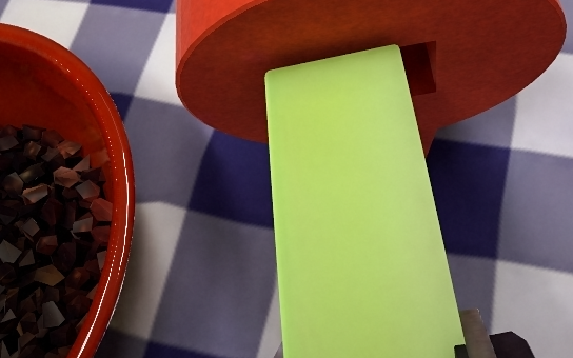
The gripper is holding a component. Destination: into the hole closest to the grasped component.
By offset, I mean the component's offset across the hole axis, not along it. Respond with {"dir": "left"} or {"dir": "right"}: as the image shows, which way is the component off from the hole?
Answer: {"dir": "left"}

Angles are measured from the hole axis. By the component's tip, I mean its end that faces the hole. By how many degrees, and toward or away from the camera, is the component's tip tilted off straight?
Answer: 5 degrees, away from the camera.

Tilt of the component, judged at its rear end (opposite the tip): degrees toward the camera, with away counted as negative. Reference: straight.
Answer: 5°

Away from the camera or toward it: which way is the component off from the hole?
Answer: toward
